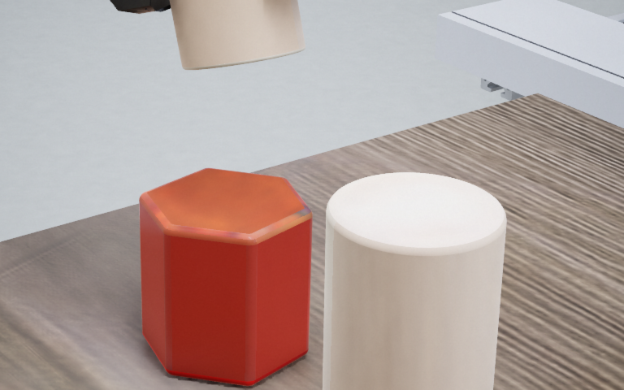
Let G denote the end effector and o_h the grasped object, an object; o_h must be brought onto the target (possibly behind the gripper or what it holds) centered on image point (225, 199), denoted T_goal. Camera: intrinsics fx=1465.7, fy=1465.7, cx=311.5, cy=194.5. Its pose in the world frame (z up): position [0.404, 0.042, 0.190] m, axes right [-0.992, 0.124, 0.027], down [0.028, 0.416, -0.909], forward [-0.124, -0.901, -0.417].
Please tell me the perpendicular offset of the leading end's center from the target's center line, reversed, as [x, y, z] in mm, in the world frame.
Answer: [4.3, -1.7, 0.0]
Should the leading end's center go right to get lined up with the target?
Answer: no
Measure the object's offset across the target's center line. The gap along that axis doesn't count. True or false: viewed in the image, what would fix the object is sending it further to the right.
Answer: False
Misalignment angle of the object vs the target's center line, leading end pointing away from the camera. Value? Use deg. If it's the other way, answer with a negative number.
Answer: -15
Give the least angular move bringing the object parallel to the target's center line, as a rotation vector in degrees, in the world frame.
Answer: [-16, -9, 0]
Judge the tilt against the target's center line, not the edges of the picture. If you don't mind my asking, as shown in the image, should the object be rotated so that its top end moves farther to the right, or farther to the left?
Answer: Its top end should move 10° farther to the right.
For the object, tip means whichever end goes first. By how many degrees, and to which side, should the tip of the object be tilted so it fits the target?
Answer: 10° to the left
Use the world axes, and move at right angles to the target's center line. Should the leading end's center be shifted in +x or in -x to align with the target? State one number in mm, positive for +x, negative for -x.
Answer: 4
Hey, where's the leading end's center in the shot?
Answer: (244, 59)
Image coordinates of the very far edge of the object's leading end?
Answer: (246, 54)
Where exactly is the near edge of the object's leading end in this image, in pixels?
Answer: (241, 64)
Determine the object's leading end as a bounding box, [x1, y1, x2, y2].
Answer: [182, 48, 306, 70]
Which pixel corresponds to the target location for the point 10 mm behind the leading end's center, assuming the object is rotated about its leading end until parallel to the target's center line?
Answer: (244, 17)
